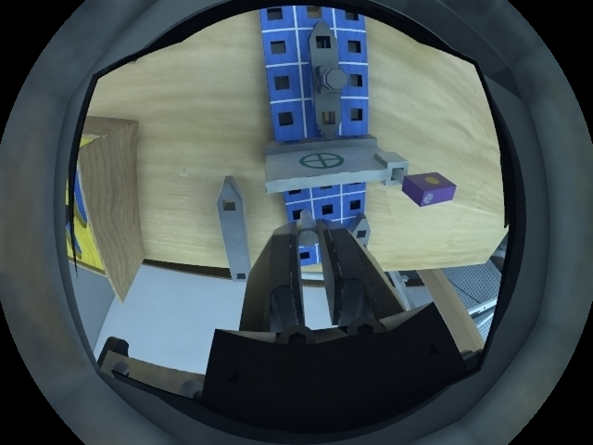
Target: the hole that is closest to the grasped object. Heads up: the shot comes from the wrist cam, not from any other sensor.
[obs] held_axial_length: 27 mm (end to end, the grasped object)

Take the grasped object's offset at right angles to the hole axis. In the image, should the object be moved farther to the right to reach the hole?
No

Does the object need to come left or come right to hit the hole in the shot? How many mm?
Left, 3 mm

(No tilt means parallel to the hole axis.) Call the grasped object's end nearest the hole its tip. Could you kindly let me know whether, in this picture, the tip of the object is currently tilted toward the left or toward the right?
The tip is tilted toward the right.

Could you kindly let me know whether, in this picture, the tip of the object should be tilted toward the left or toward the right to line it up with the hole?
The tip should be tilted toward the left.

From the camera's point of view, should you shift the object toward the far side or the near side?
The near side

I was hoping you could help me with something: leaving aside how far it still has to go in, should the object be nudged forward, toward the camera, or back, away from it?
forward

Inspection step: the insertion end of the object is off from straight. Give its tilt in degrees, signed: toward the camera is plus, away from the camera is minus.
-7°

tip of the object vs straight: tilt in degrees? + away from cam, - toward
+7°
